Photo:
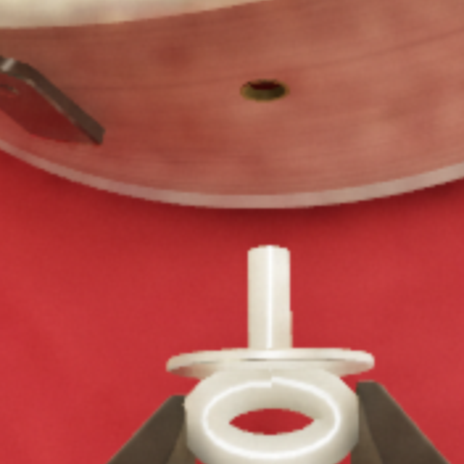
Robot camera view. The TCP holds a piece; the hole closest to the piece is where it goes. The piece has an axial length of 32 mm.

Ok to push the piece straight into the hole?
Not yet. Shift the piece 7.5 mm away from the camera. Then push it straight in.
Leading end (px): (268, 251)
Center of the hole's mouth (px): (265, 92)
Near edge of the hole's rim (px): (264, 83)
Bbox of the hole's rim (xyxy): [245, 83, 284, 100]
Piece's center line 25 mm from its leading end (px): (271, 433)
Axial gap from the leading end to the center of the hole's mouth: 27.6 mm
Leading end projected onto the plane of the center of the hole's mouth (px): (263, 71)
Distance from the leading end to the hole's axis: 7.5 mm
